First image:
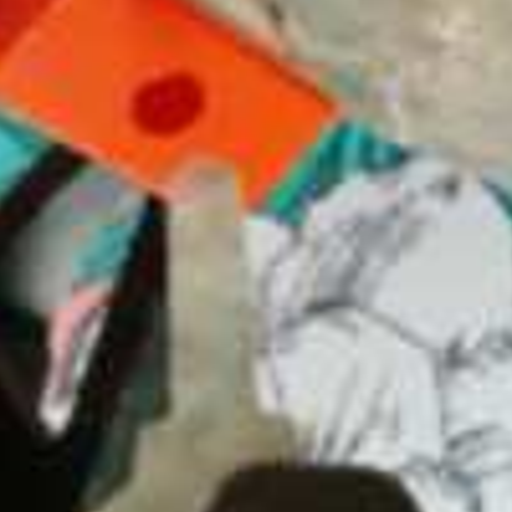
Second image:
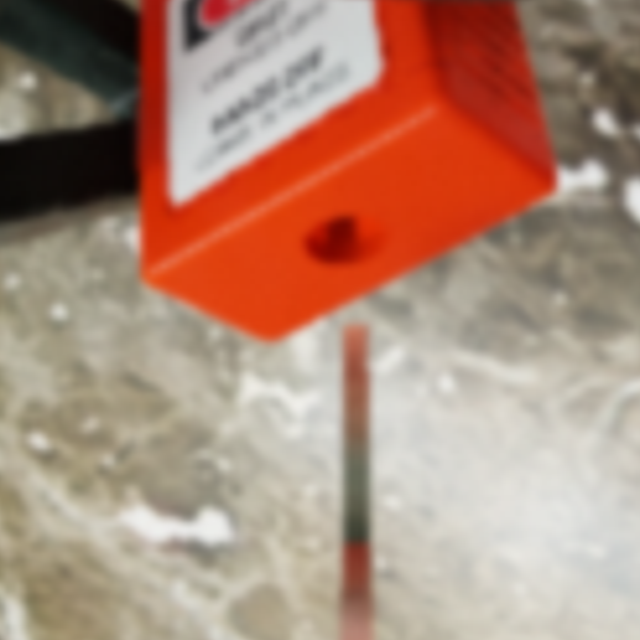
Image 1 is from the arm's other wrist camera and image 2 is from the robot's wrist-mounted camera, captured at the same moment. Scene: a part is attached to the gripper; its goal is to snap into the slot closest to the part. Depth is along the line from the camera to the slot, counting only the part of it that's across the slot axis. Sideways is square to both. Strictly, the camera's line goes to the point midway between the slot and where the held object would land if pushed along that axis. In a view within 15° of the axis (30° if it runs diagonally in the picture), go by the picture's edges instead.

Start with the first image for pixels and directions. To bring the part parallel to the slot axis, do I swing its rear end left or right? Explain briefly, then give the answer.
Leading end at [203, 162]
30 mm back along its center line: [216, 432]
If it were straight, that would be at [322, 387]
The difference has a component of 115.1 px left
At about 12.39 px/mm, that's 115.1 / 12.39 = 9.3 mm
Its rear end leans asin(9.3 / 30) = 18° that way, so its leading end points right
Final answer: Right

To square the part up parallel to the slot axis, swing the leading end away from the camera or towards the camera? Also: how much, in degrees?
1° away

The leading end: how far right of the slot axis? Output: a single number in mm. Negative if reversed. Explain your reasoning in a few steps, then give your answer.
Leading end at [203, 162], slot at [168, 103]
Gap along the axis ≈ 10.3 mm
Pushed straight in, it lands at [171, 103]
Its miss has a component of 3.2 px right
Scale that way ≈ 9.45 px/mm
Offset = 3.2 / 9.45 = 0.3 mm
Final answer: +0.3

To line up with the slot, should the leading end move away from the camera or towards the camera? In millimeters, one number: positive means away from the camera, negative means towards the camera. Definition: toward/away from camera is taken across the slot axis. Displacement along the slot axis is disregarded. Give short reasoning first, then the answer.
The first image: leading end at [203, 162], slot at [168, 103]
The second image: leading end at [356, 333], slot at [346, 240]
Let g be the gap along the axis, d the offset away from the first image's camera, and s the offset to the right in the first image
s ≈ 0.3 mm
In the first image it looks 6.7 mm out along the axis: 0.64 g + 0.77 d = 6.7
In the second image it looks -0.2 mm across the axis (right is positive): -0.98 d + 0.21 s = -0.2
Solving: g = 10.1 mm, d = 0.3 mm
Final answer: -0.3
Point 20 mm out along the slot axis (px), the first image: [232, 225]
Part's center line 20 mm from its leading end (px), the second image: [357, 496]
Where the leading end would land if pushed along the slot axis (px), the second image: [345, 243]
